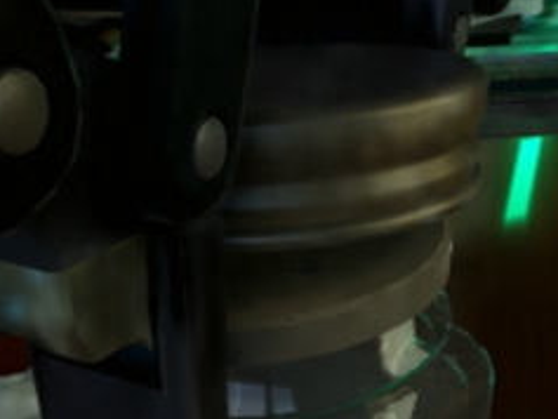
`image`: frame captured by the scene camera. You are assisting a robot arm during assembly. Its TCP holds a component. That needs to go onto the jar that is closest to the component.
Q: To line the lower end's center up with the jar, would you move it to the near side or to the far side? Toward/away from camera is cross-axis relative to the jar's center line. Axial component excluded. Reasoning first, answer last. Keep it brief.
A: Lower end at (262, 183), jar at (257, 237)
Gap along the axis ≈ 4.9 mm
Pushed straight on, it lands at (266, 223)
Its miss has a component of 13.3 px to the far side
Scale that way ≈ 3.48 px/mm
Offset = 13.3 / 3.48 = 3.8 mm
Answer: near side

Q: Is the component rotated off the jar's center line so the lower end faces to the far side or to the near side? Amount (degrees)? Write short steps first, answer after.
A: Lower end at (262, 183)
10 mm back along its center line: (260, 92)
If it were straight, that would be at (253, 95)
The difference has a component of 1.8 px to the far side
At about 2.47 px/mm, that's 1.8 / 2.47 = 0.7 mm
Its rear end leans asin(0.7 / 10) = 4° that way, so its lower end points to the near side
Answer: 4° to the near side

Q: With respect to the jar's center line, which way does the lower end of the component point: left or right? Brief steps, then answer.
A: Lower end at (262, 183)
10 mm back along its center line: (260, 92)
If it were straight, that would be at (253, 95)
The difference has a component of 7.2 px right
At about 9.23 px/mm, that's 7.2 / 9.23 = 0.8 mm
Its rear end leans asin(0.8 / 10) = 5° that way, so its lower end points left
Answer: left

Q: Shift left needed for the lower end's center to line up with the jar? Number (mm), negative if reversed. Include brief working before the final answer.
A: Lower end at (262, 183), jar at (257, 237)
Gap along the axis ≈ 4.9 mm
Pushed straight on, it lands at (266, 223)
Its miss has a component of 10.3 px right
Scale that way ≈ 8.51 px/mm
Offset = 10.3 / 8.51 = 1.2 mm
Answer: +1.2
